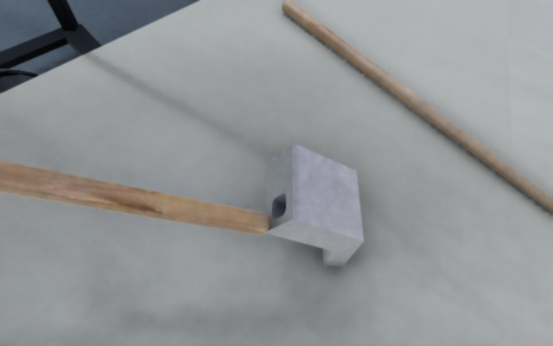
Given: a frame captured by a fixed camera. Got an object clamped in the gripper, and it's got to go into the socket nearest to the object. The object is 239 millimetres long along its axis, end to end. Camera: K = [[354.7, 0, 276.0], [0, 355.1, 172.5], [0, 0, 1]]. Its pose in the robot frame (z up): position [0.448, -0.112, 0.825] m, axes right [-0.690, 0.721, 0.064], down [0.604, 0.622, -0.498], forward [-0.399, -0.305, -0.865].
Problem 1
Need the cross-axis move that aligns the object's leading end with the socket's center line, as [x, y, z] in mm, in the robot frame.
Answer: [-6.4, -1.4, 5.1]

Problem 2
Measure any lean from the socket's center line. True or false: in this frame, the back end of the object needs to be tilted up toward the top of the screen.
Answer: True

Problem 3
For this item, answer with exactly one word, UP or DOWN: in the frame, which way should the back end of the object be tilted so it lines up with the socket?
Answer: UP

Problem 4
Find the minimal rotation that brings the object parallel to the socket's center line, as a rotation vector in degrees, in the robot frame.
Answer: [-7, -7, -1]

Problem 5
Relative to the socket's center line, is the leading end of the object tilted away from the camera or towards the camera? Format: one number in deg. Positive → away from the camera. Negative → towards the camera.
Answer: -8

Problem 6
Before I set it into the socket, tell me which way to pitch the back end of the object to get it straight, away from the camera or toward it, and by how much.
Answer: Toward the camera by 8°

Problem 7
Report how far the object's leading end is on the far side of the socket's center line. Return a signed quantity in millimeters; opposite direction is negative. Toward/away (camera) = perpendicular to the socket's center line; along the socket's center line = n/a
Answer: 2.8

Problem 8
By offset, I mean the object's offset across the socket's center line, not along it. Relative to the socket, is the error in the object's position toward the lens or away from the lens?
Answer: Away from the lens
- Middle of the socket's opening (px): [278, 206]
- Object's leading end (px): [266, 225]
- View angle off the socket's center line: 57 degrees
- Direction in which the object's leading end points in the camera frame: [0.89, 0.22, 0.39]
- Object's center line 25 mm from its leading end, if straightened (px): [204, 207]
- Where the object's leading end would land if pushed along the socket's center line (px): [268, 225]
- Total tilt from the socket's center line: 10 degrees
